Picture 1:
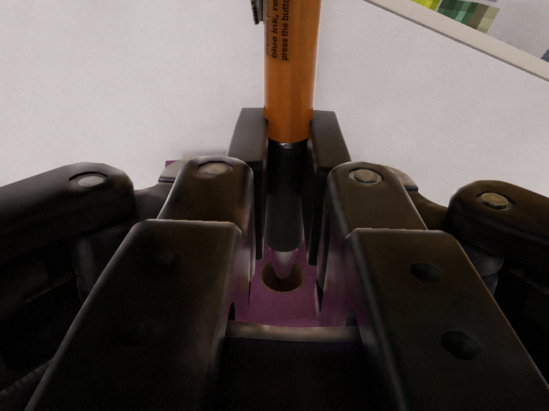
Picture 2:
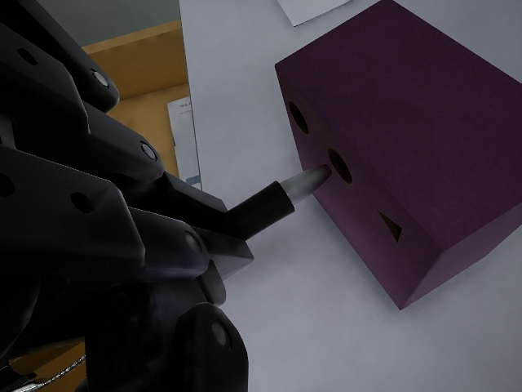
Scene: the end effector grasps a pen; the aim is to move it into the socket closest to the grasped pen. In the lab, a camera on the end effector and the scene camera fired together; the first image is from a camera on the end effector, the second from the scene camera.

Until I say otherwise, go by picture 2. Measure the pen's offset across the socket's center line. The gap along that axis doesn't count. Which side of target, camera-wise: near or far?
Near.
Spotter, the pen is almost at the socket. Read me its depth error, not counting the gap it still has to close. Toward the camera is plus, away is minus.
+3.7 mm
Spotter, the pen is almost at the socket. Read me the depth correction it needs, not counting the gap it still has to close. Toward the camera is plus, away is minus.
-3.7 mm
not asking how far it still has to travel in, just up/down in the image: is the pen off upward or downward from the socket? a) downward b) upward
b
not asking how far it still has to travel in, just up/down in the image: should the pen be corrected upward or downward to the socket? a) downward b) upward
a
